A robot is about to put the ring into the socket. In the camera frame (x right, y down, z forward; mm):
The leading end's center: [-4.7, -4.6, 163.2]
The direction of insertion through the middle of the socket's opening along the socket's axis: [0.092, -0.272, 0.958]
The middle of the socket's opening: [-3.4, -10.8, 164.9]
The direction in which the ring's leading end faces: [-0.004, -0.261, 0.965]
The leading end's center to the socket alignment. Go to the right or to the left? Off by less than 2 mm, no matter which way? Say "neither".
neither
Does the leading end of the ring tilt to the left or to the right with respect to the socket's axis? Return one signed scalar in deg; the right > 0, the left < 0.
-6
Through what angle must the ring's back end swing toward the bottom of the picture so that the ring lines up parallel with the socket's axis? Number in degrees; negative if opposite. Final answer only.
1
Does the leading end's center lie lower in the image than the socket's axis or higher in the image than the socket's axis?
lower
